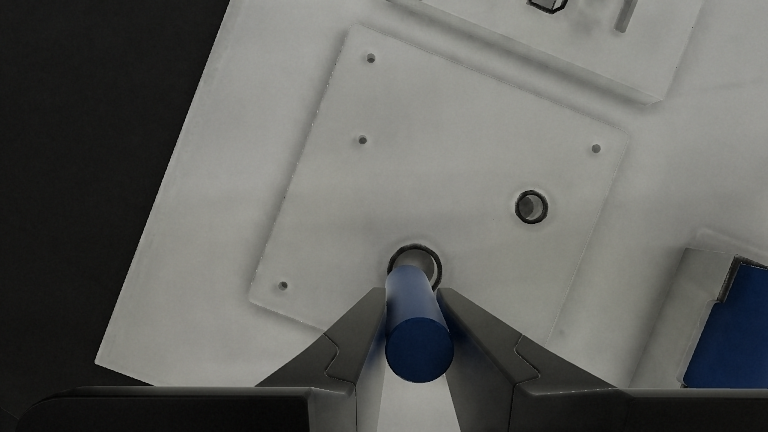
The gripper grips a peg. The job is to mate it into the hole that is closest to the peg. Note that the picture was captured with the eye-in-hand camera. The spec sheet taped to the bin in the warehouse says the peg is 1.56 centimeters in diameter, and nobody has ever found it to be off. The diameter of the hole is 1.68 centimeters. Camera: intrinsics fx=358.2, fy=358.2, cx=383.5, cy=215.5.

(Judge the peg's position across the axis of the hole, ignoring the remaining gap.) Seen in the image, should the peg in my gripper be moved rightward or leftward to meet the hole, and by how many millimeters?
Rightward, 3 mm

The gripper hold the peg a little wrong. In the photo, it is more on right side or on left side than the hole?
Left side

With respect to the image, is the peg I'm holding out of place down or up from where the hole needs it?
down

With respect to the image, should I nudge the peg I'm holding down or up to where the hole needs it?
up

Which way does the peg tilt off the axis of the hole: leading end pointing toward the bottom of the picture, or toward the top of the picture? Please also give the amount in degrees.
4° up

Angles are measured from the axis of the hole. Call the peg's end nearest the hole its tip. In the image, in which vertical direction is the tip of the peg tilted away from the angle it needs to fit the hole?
Up

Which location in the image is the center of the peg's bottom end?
(407, 285)

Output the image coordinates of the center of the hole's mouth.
(415, 271)

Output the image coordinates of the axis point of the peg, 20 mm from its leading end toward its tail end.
(410, 305)

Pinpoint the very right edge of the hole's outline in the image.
(437, 271)

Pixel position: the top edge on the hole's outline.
(415, 249)

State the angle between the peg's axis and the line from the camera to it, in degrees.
17

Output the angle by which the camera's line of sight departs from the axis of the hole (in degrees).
12

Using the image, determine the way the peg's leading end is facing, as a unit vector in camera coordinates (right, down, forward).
[0.01, -0.11, 0.99]

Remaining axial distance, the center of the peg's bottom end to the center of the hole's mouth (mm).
Can't tell exactly from nearly end-on: about 0 to 11 mm. A look from the side would help.

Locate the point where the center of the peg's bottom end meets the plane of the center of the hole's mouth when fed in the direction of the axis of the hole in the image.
(405, 282)
